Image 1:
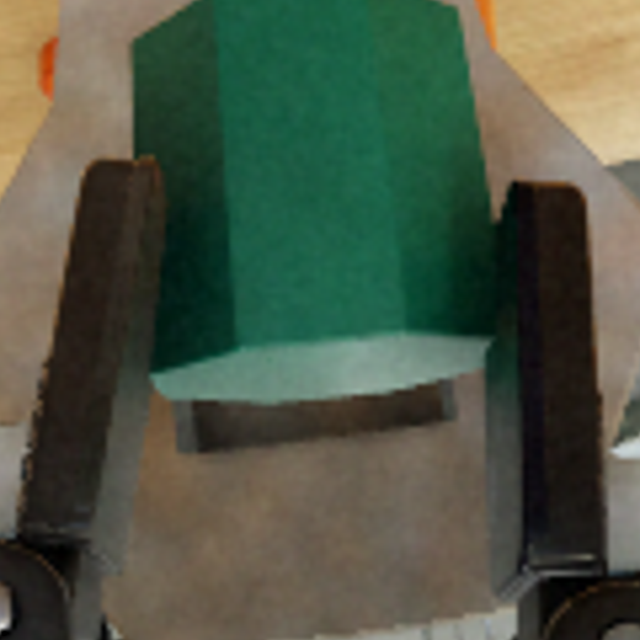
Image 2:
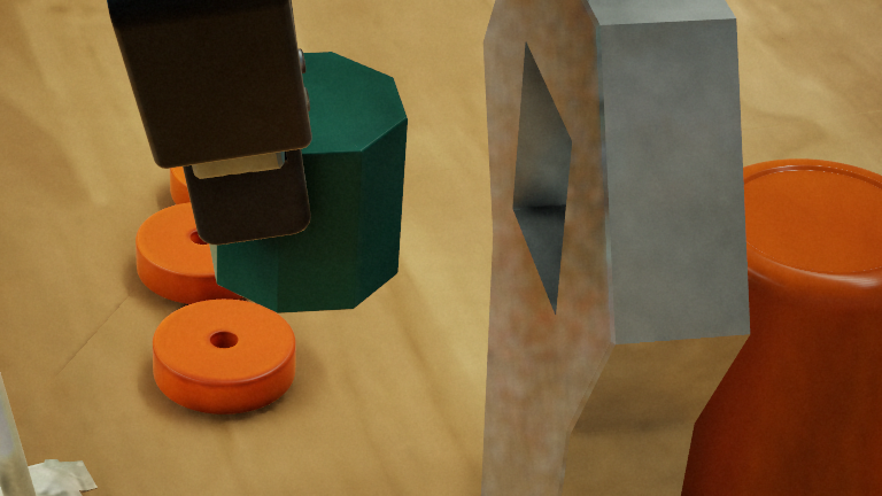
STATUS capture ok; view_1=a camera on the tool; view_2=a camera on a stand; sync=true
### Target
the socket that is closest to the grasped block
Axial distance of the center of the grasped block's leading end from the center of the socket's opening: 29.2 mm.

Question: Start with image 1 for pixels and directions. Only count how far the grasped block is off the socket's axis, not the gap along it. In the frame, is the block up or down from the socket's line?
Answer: It's up from the line in the frame.
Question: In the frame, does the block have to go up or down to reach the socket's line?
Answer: It has to go down in the frame.
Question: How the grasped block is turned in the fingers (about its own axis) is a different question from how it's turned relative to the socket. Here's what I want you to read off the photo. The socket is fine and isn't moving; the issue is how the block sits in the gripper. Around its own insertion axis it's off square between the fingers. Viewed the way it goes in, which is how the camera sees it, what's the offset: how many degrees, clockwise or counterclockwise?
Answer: 8.6 degrees counterclockwise
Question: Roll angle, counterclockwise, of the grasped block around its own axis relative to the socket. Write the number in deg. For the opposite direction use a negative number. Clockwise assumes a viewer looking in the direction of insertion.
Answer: -2.1
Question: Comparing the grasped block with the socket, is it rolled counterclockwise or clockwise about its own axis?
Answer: clockwise
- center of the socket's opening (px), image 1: (299, 306)
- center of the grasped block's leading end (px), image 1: (317, 249)
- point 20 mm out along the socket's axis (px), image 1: (291, 273)
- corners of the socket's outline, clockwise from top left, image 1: (154, 193), (413, 160), (458, 419), (177, 455)
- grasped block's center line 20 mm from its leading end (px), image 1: (310, 203)
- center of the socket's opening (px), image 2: (540, 176)
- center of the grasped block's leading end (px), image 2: (396, 176)
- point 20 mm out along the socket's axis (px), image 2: (444, 182)
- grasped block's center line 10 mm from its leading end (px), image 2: (347, 179)
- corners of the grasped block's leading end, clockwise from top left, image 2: (393, 72), (409, 121), (399, 278), (384, 227)
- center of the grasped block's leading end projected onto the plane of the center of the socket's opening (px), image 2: (536, 167)
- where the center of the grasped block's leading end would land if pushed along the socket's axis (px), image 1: (325, 300)
